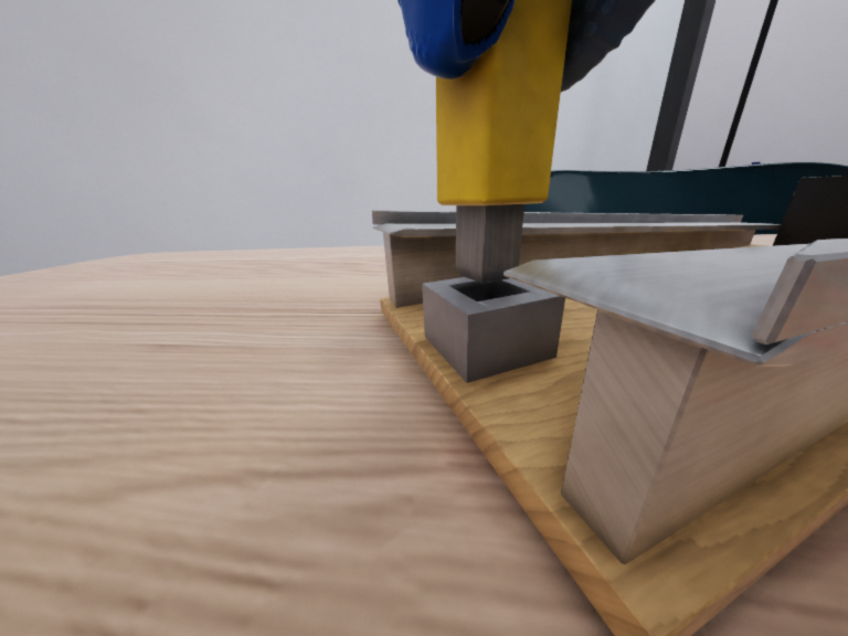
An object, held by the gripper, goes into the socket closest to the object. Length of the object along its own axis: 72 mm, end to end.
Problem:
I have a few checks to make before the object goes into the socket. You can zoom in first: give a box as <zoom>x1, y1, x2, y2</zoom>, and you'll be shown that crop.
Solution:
<zoom>310, 90, 580, 360</zoom>
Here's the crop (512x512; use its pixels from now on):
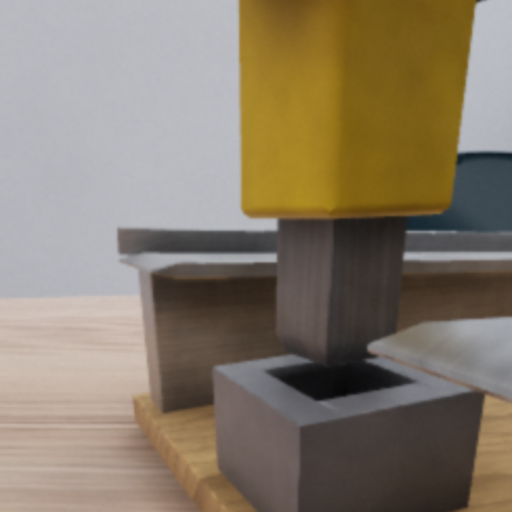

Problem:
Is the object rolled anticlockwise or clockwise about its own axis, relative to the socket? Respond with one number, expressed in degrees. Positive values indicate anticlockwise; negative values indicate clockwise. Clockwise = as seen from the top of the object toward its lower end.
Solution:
7

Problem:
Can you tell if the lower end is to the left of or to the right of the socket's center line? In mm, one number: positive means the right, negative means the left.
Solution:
-0.5
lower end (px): [333, 355]
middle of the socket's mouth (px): [336, 375]
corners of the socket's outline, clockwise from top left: [266, 370], [350, 356], [414, 381], [318, 399]
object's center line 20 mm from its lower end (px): [341, 203]
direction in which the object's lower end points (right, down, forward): [0.03, 0.93, 0.38]

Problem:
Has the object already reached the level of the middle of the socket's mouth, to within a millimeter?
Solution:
no
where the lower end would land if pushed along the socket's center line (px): [332, 375]
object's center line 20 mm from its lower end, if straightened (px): [339, 203]
